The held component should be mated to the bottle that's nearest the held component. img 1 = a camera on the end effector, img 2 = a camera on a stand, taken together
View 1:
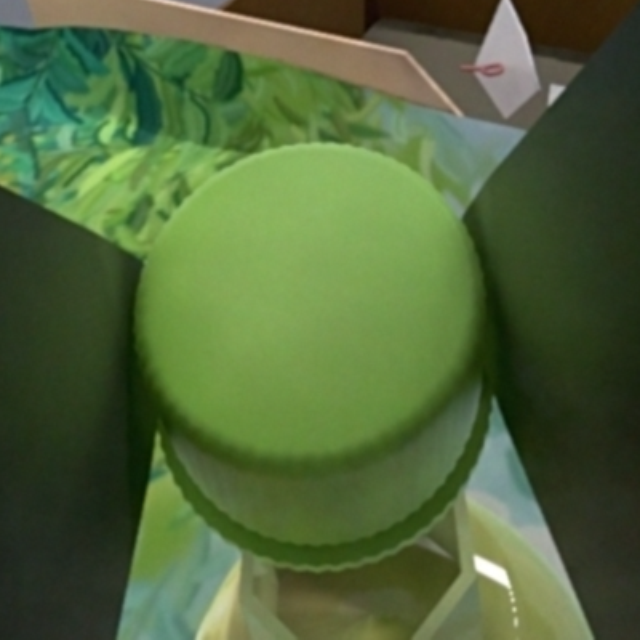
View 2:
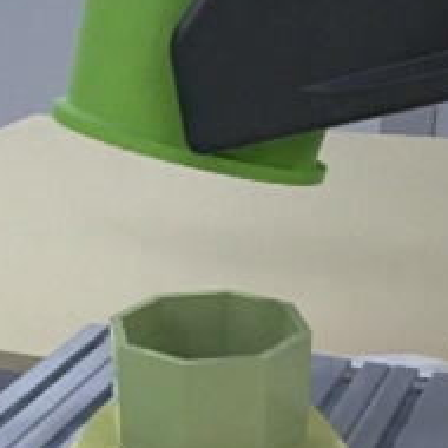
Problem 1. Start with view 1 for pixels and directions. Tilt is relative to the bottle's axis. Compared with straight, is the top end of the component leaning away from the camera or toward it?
Toward
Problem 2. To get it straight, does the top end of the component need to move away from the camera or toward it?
Away
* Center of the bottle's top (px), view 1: [356, 538]
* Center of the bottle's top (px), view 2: [208, 323]
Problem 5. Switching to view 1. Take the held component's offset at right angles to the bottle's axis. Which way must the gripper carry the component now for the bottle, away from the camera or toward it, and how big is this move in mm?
Toward the camera, 2.7 mm.
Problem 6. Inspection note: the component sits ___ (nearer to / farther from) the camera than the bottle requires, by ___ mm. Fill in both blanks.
Farther from, 2.7 mm
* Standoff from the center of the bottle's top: 22.7 mm
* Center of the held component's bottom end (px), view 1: [325, 381]
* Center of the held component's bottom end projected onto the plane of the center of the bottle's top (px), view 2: [188, 326]
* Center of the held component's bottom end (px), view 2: [187, 146]
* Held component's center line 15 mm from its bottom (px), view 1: [313, 309]
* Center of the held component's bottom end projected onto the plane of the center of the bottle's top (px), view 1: [352, 514]
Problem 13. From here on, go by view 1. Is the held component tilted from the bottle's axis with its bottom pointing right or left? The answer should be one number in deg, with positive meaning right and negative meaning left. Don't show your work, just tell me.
-1
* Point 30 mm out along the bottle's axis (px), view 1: [318, 353]
